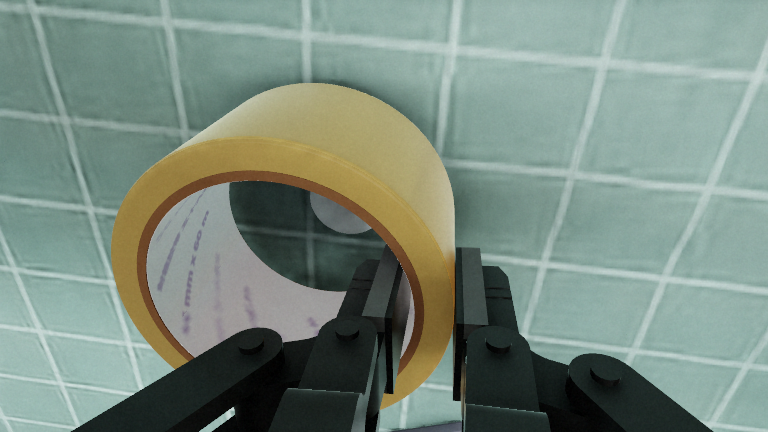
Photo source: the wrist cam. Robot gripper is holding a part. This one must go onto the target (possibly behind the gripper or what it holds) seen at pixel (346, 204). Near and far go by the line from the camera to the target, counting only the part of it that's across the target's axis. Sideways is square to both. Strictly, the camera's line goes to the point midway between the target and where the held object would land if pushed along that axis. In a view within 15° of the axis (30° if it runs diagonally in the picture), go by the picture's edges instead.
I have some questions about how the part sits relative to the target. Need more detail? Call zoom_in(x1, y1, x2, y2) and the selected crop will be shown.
zoom_in(190, 0, 530, 340)
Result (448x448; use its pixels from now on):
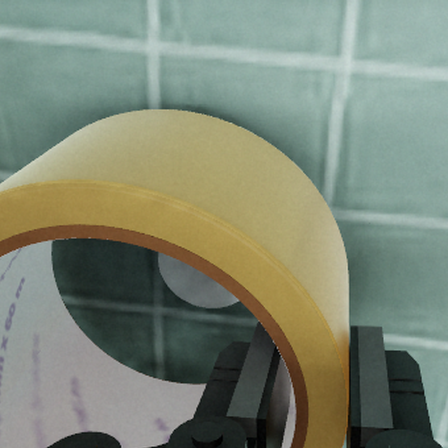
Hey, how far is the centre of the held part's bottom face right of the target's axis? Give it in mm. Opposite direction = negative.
-6.0
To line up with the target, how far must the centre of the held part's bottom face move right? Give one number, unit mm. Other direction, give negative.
6.0
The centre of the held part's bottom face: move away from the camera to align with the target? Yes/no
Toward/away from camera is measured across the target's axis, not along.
no
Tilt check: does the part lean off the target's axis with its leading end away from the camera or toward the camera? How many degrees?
0°
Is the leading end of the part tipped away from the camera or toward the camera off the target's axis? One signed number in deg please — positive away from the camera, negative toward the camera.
0
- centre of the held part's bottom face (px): (178, 278)
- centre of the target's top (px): (206, 269)
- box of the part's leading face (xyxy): [17, 109, 347, 409]
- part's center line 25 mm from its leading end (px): (154, 326)
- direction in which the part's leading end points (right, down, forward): [0.13, -0.48, 0.87]
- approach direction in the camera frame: [0.12, -0.49, 0.86]
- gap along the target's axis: 2.4 mm
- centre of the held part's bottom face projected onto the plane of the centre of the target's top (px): (180, 274)
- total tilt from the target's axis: 1°
